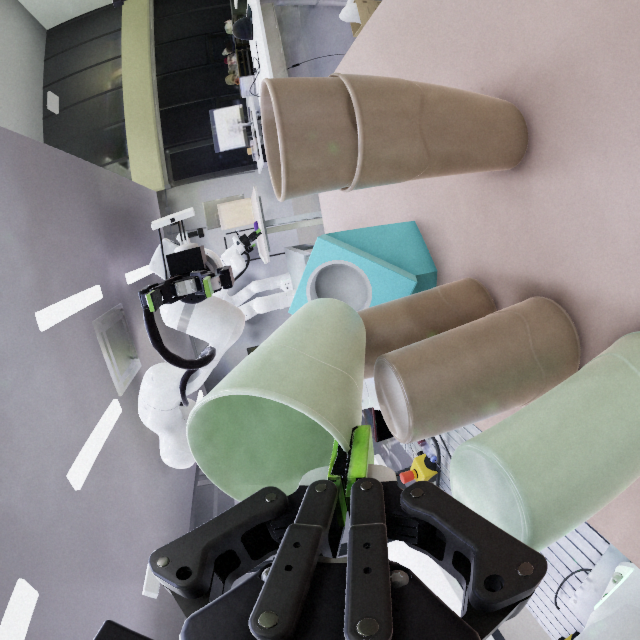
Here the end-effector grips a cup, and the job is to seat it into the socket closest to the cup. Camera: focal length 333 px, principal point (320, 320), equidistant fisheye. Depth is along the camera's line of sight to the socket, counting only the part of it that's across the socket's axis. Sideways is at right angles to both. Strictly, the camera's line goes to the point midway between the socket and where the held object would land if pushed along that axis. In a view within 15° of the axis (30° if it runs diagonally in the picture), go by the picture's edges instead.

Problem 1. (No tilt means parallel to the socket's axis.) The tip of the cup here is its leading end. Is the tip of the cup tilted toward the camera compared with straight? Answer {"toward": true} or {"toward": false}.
{"toward": true}
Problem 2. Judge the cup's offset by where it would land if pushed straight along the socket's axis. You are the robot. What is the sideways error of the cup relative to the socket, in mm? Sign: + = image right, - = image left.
+11 mm
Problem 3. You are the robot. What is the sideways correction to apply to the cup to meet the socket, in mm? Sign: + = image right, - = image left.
-11 mm
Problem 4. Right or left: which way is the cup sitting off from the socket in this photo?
right
